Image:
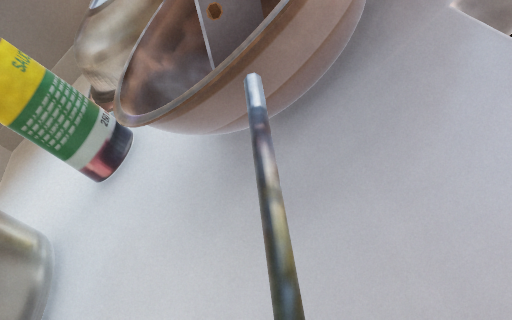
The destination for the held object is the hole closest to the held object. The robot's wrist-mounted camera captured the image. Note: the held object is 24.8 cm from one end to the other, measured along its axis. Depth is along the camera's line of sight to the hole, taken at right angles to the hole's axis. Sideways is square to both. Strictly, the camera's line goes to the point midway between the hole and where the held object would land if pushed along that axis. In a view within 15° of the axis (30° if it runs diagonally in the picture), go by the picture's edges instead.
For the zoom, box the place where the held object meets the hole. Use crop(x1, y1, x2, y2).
crop(170, 0, 320, 150)
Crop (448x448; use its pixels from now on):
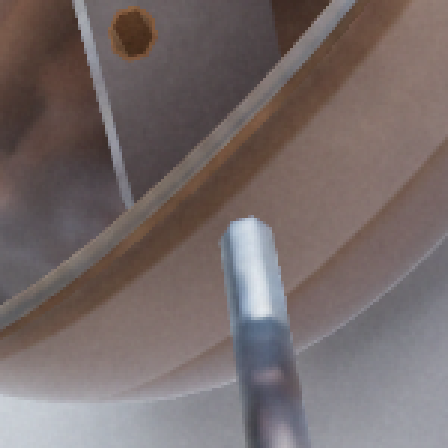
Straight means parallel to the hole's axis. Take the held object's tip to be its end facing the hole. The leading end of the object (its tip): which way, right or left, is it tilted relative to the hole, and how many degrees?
Right, 8°
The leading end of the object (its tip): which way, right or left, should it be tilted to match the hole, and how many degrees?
Left, 8°
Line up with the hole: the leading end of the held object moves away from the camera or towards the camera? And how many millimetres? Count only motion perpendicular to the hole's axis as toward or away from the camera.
away, 4 mm
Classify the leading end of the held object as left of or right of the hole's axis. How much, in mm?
0 mm
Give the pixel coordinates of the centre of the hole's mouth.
(132, 33)
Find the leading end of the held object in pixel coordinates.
(247, 243)
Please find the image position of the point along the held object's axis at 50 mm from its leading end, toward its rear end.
(276, 435)
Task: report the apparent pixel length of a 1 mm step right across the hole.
4.9
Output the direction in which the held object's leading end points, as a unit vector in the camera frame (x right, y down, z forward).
[-0.07, -0.55, 0.83]
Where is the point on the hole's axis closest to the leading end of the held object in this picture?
(262, 264)
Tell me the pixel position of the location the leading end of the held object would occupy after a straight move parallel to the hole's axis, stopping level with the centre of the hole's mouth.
(121, 18)
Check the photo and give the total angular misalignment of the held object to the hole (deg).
9°
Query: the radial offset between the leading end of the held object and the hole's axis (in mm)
4 mm
